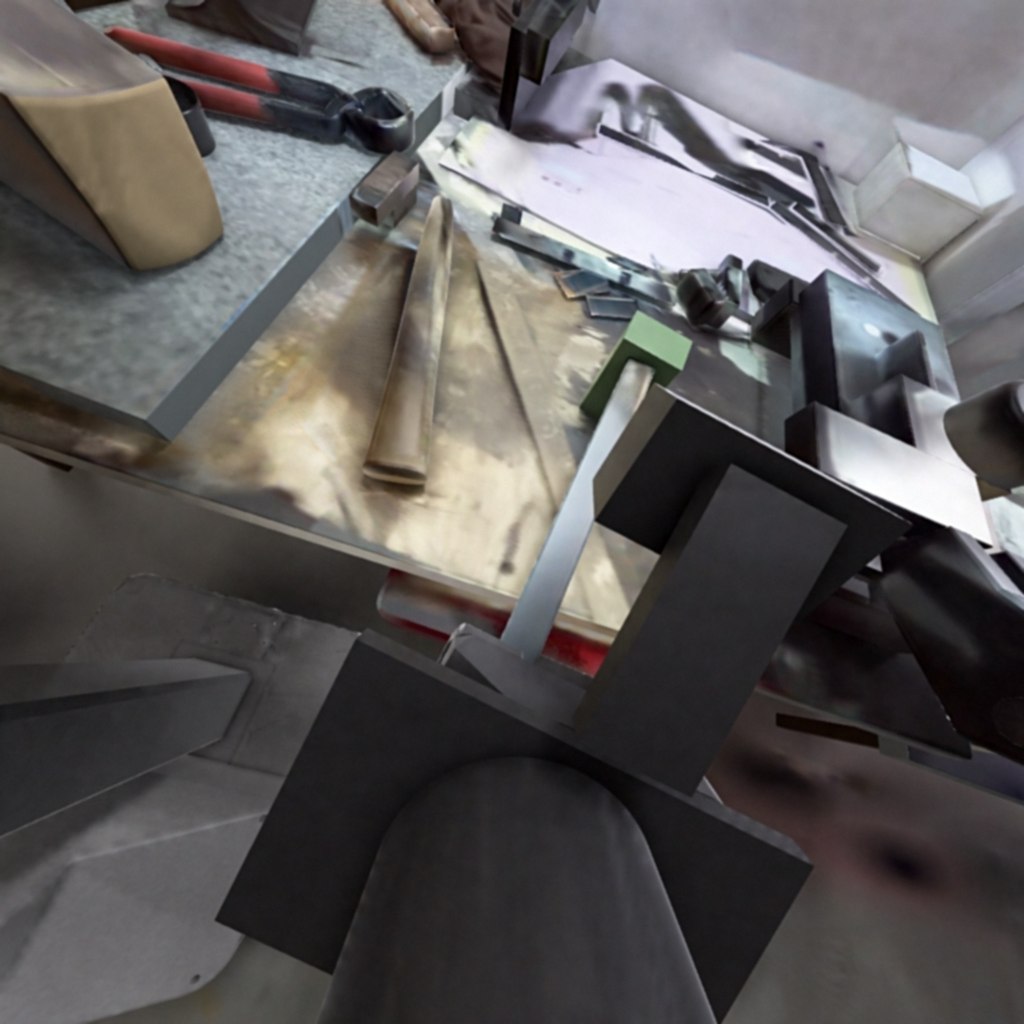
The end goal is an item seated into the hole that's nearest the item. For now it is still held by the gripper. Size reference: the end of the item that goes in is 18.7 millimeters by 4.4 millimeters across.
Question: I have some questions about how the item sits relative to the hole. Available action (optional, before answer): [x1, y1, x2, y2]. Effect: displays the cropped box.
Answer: [570, 310, 690, 430]
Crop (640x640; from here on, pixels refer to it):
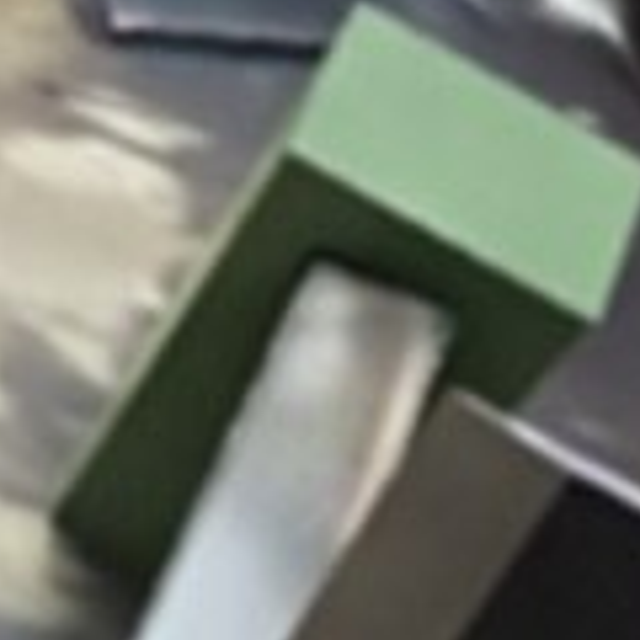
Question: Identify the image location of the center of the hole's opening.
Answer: (375, 301)
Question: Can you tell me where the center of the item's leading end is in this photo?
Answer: (379, 299)
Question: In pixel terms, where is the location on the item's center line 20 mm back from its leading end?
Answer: (327, 419)
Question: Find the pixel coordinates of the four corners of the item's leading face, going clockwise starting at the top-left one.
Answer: (317, 255), (456, 316), (440, 341), (303, 282)
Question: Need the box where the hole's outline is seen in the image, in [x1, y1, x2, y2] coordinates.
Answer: [291, 241, 462, 358]
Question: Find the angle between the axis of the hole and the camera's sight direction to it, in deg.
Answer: 39
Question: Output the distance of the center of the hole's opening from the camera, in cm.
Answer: 27.0 cm
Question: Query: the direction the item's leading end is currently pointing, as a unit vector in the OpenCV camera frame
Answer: [0.42, -0.84, 0.34]
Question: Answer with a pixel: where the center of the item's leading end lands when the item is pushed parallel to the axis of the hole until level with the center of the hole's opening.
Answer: (382, 290)
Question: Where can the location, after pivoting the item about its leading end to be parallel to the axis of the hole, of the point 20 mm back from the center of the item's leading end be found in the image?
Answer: (331, 409)
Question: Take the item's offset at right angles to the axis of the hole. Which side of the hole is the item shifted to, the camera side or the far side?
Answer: The camera side, 1.7 mm.
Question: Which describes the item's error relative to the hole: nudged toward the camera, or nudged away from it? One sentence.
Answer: It's nudged toward the camera.
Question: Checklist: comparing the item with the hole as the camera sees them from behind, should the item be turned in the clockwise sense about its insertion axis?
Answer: Yes
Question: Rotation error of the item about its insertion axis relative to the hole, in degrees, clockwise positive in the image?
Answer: -7
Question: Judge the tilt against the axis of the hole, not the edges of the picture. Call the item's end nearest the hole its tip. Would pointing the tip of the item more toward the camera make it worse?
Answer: Yes
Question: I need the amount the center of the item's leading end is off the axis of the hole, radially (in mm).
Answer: 1.7
